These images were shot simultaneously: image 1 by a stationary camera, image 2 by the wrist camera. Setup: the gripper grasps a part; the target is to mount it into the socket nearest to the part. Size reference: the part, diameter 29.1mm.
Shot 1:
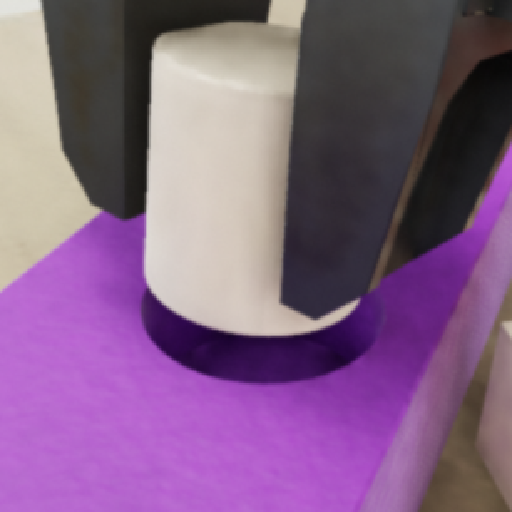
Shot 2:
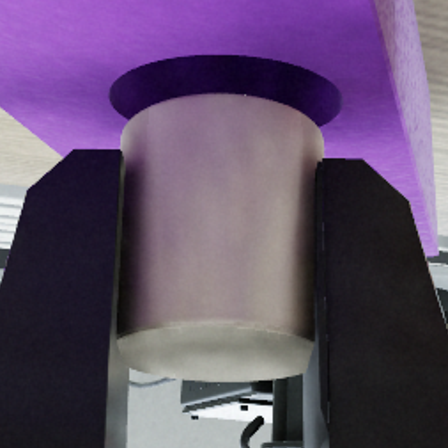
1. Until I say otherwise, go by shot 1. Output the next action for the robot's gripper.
Tilt the part's tail end 5° left and 5° toward the camera, pivoting on its leading end. Then slide it straight in.
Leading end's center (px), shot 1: (254, 279)
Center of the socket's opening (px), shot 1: (264, 303)
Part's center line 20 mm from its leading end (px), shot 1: (269, 138)
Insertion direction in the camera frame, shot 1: [-0.06, 0.83, 0.56]
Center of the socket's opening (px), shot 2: (225, 103)
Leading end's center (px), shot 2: (222, 139)
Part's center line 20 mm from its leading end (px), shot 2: (219, 275)
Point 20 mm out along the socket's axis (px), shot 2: (221, 240)
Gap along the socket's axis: 5 mm
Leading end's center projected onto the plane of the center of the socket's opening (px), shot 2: (223, 107)
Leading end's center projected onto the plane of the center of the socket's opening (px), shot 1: (254, 308)
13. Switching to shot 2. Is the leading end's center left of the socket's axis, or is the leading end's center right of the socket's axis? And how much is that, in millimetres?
0 mm
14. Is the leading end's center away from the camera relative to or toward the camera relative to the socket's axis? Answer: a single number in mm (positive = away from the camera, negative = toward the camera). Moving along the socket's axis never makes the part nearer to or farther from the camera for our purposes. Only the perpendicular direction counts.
2
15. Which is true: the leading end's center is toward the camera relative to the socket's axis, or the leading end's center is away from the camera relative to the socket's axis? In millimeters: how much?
Away, 2 mm
